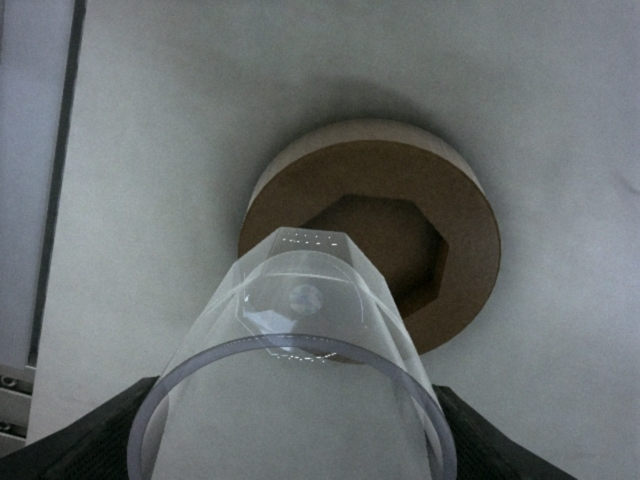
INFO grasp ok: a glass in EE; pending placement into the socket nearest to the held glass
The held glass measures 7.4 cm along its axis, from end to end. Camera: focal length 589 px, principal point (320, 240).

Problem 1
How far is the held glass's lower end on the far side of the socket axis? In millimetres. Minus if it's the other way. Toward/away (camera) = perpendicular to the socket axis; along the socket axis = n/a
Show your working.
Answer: Leading end at (306, 297), socket at (368, 265)
Gap along the axis ≈ 11.9 mm
Pushed straight in, it lands at (308, 276)
Its miss has a component of 12.5 px further from the camera
Scale that way ≈ 2.59 px/mm
Offset = 12.5 / 2.59 = 4.8 mm
Final answer: 4.8
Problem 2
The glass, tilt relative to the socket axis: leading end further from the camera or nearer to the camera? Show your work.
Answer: If it were straight, the glass would be seen about 35° from end-on
It's seen about 28° from end-on
Its rear end leans 35 - 28 = 7° nearer to the camera, so its leading end points further from the camera
Final answer: further
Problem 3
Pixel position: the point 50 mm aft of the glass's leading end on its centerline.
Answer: (297, 399)
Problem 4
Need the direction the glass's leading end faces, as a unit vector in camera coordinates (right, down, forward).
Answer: [0.02, -0.39, 0.92]
